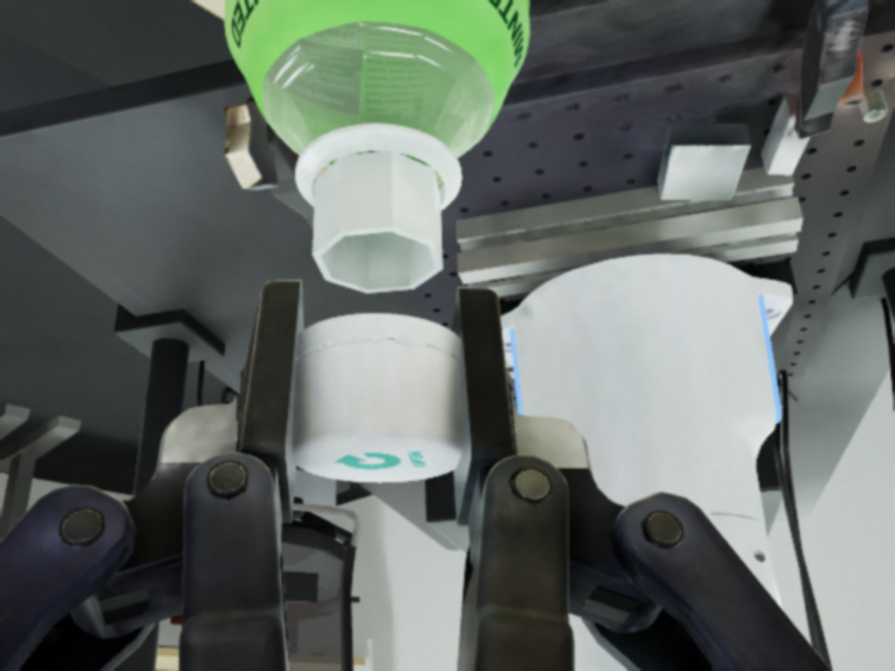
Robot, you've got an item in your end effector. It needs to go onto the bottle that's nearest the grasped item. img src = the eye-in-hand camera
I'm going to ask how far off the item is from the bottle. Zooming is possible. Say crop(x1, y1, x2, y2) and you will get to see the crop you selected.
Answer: crop(150, 160, 520, 530)
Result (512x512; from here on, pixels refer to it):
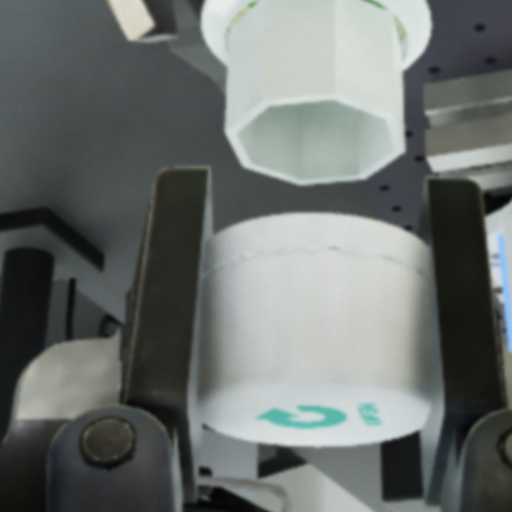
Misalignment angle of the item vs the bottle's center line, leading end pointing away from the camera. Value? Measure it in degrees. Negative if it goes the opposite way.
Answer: -1.1
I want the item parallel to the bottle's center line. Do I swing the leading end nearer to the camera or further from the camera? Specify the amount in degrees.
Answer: Further, 1.1 degrees
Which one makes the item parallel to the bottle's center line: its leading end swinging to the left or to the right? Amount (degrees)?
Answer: Left, 0.7 degrees
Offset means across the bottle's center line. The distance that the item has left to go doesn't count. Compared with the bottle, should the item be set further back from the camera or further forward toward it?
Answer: Further back
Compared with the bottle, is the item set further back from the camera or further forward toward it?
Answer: Further forward
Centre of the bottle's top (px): [316, 142]
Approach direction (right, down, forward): [-0.03, -0.90, 0.43]
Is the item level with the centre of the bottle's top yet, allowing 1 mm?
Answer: No
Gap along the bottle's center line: 19 mm
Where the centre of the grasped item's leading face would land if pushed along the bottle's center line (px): [317, 133]
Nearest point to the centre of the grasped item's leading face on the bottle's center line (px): [316, 268]
